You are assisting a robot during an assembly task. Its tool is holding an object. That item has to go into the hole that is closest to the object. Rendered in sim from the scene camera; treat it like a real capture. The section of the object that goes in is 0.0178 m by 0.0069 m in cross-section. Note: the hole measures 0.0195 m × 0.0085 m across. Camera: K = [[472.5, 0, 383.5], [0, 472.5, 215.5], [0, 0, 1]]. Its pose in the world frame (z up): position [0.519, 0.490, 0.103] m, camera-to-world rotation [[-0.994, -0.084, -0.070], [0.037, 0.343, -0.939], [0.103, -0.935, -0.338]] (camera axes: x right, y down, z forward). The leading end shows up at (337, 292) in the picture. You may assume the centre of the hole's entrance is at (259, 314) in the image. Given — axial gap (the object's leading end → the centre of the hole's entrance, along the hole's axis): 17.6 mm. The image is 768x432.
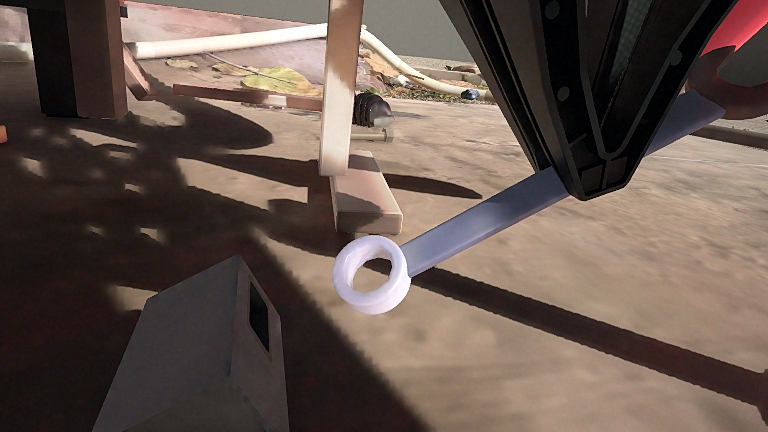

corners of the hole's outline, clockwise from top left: (250, 279), (267, 306), (269, 354), (249, 324)
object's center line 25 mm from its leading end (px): (432, 242)
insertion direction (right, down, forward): [-0.89, 0.45, -0.07]
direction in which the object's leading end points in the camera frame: [-0.88, 0.46, -0.07]
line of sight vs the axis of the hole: 76 degrees
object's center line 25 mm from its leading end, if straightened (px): (432, 244)
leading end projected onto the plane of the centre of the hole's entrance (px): (268, 327)
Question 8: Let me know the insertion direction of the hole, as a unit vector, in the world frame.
[0.85, 0.19, -0.49]
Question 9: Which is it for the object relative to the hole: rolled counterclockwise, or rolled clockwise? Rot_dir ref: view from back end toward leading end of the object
counterclockwise
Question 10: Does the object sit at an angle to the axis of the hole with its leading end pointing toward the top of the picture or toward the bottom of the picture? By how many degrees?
down, 1 degree
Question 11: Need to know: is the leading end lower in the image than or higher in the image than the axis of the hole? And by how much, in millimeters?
lower, 3.6 mm
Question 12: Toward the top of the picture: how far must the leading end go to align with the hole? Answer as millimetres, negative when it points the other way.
3.6
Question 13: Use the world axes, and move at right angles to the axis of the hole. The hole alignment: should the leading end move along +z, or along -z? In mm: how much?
+z, 3.9 mm
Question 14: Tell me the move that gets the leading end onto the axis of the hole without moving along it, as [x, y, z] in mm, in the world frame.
[2.0, 1.0, 3.9]
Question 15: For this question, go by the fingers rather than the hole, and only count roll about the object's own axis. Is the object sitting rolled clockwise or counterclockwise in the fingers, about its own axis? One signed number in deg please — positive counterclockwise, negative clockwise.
21
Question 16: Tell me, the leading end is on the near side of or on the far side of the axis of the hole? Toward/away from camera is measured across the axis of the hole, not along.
far side
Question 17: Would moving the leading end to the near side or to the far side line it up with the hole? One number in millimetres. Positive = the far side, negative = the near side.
-2.7
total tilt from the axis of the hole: 1 degree
